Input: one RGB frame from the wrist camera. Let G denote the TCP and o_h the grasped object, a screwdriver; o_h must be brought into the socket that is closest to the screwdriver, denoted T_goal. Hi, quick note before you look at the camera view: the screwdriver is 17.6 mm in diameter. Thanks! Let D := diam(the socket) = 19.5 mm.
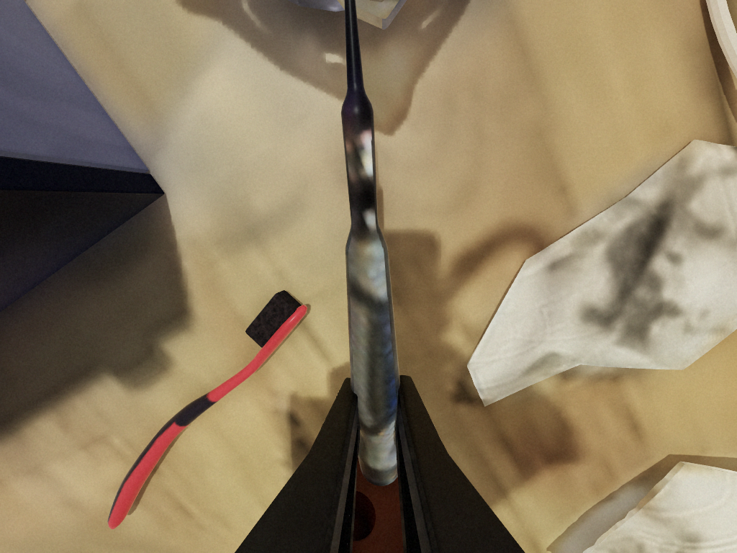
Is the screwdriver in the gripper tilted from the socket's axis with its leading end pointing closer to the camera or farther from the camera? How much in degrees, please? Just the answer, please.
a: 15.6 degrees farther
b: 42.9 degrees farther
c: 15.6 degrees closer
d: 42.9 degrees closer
a

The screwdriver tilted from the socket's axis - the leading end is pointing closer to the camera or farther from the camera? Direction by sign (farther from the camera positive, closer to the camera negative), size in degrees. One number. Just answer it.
+15.6

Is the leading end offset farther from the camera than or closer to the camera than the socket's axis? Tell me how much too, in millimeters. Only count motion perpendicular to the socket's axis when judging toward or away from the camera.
4 mm farther

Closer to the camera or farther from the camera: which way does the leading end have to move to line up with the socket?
closer

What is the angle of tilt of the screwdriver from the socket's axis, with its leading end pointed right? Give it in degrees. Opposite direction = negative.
+10.2

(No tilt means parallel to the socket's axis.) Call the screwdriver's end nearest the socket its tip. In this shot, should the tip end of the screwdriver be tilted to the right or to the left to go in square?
It should be tilted to the left.

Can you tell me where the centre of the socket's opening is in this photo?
[352, 513]

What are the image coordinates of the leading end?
[380, 462]

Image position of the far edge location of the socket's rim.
[358, 491]

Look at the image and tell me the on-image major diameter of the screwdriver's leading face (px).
45

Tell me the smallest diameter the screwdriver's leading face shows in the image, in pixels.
42

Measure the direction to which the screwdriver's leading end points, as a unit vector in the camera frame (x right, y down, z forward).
[0.06, 0.88, 0.47]

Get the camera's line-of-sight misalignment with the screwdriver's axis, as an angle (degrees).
28.0

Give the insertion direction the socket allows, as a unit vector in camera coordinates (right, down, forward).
[-0.18, 0.95, 0.26]

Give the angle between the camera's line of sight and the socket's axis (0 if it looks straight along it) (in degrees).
34.7

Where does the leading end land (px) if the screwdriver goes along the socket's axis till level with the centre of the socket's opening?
[369, 509]

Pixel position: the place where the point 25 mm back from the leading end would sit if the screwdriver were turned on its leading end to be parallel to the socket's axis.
[392, 412]
